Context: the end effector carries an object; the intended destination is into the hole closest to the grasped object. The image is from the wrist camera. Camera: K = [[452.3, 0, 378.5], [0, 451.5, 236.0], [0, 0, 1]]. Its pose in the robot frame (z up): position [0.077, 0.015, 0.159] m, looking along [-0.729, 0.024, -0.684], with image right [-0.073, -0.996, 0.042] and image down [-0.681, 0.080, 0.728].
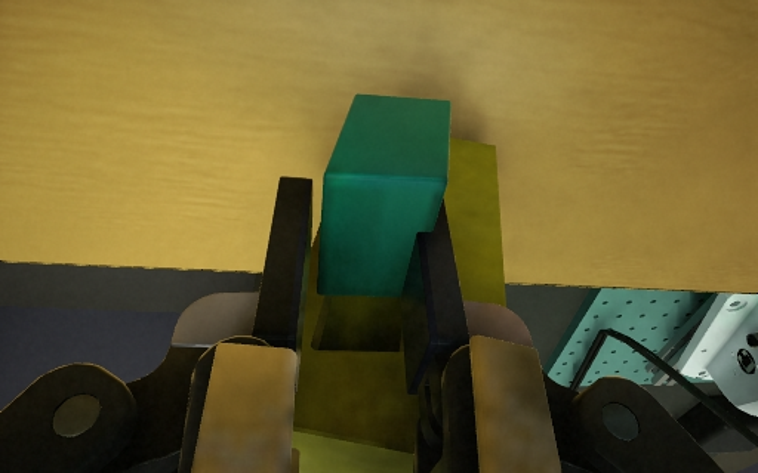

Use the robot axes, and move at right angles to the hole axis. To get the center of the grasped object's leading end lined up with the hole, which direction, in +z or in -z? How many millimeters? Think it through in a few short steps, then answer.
Move right ≈ 0.3 mm, along [-0.18, -0.97, 0.15]
Move away from the camera ≈ -2.6 mm, along [-0.03, -0.15, -0.99]
z: 0.3 × 0.15 + -2.6 × -0.99 = 2.6 mm
Answer: +z, 2.6 mm
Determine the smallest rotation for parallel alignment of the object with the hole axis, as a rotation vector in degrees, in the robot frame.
[-1, -3, 0]
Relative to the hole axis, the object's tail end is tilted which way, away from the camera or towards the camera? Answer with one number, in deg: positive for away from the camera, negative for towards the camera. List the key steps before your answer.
If it were straight, the object would be seen about 42° from end-on
It's seen about 45° from end-on
Its tail end leans 45 - 42 = 3° away from the camera, so its leading end points towards the camera
Answer: +3
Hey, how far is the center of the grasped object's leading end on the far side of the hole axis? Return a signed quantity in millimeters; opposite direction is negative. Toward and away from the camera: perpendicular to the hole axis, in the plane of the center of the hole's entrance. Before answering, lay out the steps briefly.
Leading end at x=374, y=250, hole at x=368, y=297
Gap along the axis ≈ 16.6 mm
Pushed straight in, it lands at x=368, y=290
Its miss has a component of 7.8 px away from the camera
Scale that way ≈ 2.97 px/mm
Offset = 7.8 / 2.97 = 2.6 mm
Answer: +2.6
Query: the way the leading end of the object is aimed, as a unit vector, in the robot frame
[-0.98, 0.18, 0.05]
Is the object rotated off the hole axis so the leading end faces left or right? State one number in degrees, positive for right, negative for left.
+1
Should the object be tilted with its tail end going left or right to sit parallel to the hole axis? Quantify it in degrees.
Right, 1°
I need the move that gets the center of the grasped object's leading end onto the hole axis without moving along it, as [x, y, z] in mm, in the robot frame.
[0.0, 0.1, 2.6]
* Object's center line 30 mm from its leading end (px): x=389, y=146
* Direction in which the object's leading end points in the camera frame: [-0.10, 0.72, 0.69]
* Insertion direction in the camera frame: [-0.11, 0.68, 0.72]
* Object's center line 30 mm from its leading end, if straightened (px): x=390, y=151
